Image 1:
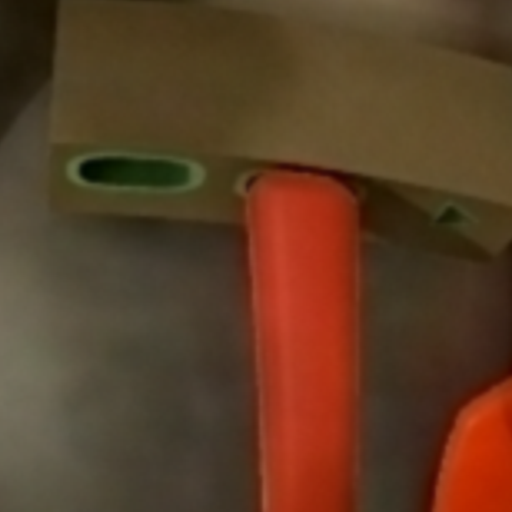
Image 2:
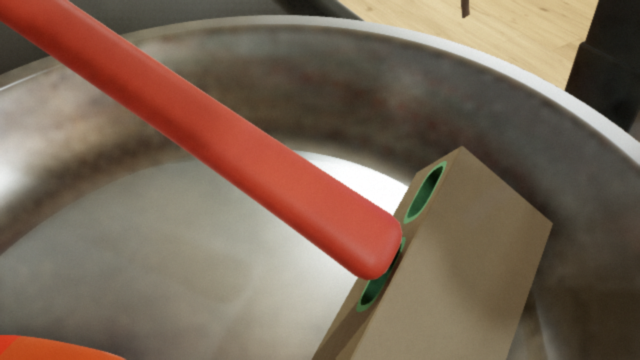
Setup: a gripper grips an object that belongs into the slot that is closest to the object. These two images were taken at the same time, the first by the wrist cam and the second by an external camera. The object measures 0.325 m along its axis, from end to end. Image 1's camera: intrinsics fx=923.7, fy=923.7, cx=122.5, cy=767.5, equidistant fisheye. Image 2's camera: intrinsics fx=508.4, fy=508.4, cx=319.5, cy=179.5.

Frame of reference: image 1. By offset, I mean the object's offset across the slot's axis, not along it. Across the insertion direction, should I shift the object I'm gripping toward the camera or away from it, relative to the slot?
I should shift it away from the camera.

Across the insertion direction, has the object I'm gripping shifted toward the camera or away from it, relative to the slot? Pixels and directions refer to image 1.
It has shifted toward the camera.

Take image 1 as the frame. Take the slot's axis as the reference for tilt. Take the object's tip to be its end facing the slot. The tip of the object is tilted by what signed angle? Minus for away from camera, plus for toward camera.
+6.6°
